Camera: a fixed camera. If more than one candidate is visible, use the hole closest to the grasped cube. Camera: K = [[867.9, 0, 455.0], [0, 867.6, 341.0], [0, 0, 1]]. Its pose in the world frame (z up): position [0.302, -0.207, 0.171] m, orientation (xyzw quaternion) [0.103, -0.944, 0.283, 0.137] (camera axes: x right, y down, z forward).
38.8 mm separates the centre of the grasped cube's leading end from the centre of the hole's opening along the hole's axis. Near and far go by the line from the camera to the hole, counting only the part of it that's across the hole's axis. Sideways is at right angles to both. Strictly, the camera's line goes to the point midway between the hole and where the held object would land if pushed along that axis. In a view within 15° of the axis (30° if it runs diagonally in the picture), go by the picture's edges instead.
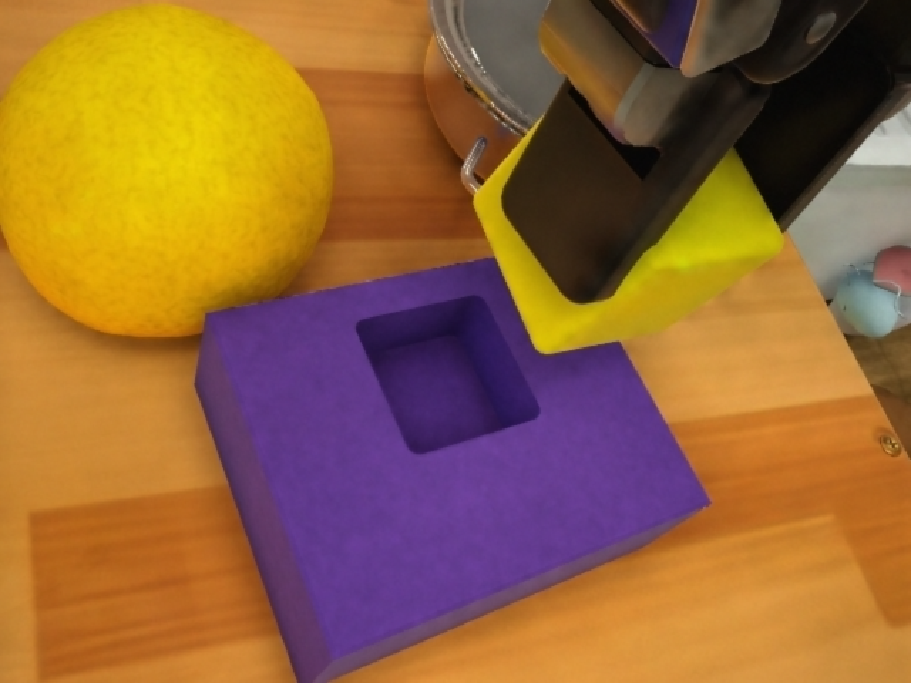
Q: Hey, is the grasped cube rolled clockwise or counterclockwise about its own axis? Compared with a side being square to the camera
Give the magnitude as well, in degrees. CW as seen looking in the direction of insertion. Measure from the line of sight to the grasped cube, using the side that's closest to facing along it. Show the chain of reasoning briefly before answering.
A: Across its leading end, its midline runs from (533, 195) to (601, 346)
Square to the camera, that would run from (508, 203) to (624, 334)
So it's rolled about 24° clockwise
Answer: clockwise, 24°

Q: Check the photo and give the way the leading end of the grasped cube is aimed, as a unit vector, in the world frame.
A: [0.17, -0.02, -0.98]

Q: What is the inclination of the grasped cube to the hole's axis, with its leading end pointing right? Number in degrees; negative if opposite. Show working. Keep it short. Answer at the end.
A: Leading end at (566, 268)
10 mm back along its center line: (602, 236)
If it were straight, that would be at (593, 232)
The difference has a component of 10.7 px right
At about 6.42 px/mm, that's 10.7 / 6.42 = 1.7 mm
Its upper end leans asin(1.7 / 10) = 10° that way, so its leading end points left
Answer: -10

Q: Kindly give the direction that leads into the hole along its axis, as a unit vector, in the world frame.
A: [0.00, 0.00, -1.00]
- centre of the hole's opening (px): (449, 369)
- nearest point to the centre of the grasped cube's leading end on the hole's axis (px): (523, 255)
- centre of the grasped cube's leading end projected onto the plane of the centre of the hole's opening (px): (485, 379)
